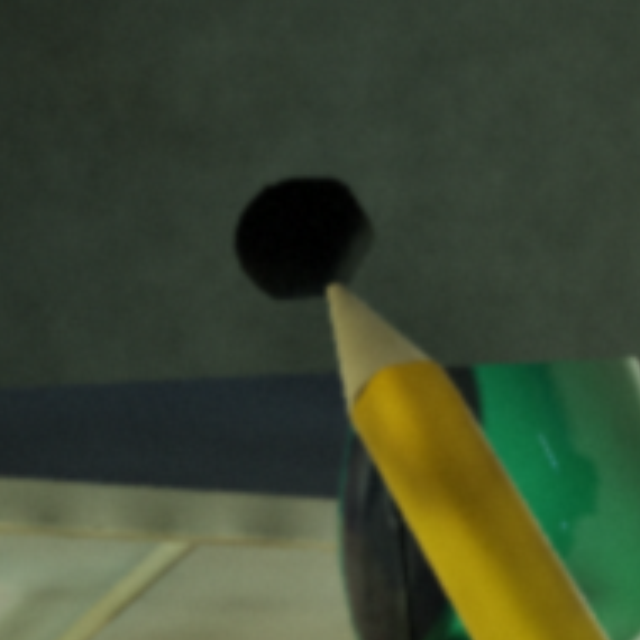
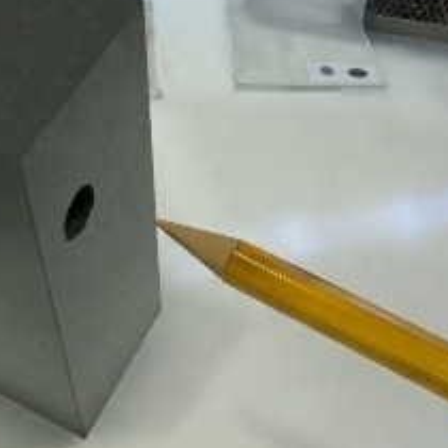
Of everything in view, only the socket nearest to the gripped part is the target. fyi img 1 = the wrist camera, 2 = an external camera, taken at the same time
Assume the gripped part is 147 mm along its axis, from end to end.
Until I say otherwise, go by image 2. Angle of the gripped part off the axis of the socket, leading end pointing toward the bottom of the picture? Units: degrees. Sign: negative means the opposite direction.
-6

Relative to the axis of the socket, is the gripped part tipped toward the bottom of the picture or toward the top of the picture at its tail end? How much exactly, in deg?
6° down

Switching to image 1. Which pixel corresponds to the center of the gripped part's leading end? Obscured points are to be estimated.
[333, 286]

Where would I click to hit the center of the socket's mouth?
[305, 239]

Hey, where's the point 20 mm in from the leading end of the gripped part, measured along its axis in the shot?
[435, 460]

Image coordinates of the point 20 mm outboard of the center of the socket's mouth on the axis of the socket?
[383, 377]

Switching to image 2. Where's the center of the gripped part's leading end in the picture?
[155, 220]

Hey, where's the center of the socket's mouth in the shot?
[79, 212]

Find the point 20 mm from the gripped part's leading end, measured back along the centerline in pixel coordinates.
[269, 279]

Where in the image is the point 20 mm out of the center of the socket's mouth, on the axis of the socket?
[188, 256]

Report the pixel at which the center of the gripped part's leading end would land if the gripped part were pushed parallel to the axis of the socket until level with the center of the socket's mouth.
[87, 194]

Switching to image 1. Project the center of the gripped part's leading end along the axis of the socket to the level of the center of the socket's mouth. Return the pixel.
[285, 202]
